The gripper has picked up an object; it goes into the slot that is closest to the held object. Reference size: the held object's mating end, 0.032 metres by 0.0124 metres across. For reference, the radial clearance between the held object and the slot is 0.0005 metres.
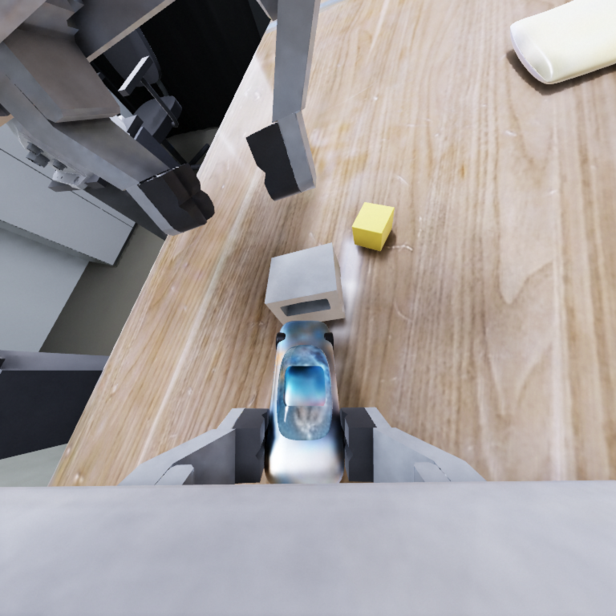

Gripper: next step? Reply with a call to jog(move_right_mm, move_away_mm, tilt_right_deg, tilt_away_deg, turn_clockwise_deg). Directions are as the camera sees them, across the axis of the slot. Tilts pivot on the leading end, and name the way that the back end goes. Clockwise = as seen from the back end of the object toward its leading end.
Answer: jog(0.2, 4.4, 0, 9, -18)
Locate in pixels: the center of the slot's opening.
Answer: (305, 307)
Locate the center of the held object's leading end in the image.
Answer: (304, 320)
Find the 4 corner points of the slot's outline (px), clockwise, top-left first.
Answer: (278, 306), (327, 297), (331, 309), (286, 316)
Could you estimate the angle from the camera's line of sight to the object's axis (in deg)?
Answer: 50
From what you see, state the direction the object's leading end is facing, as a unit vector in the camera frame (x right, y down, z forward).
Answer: [-0.01, -0.73, 0.69]
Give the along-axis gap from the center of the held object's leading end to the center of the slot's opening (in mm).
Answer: 13
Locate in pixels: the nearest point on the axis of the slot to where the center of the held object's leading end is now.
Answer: (305, 324)
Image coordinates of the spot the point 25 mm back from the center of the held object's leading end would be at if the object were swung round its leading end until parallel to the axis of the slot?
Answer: (304, 360)
